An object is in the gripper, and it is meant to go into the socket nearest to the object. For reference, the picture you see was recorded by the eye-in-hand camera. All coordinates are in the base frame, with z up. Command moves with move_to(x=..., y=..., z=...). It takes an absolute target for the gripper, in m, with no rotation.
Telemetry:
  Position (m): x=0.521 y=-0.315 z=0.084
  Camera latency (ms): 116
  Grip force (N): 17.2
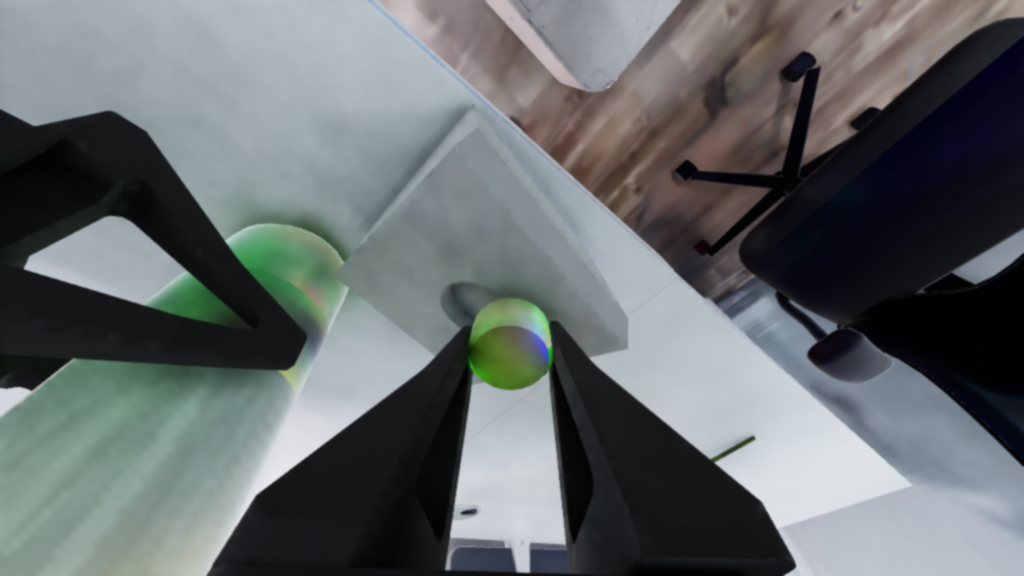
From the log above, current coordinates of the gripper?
x=0.521 y=-0.315 z=0.084
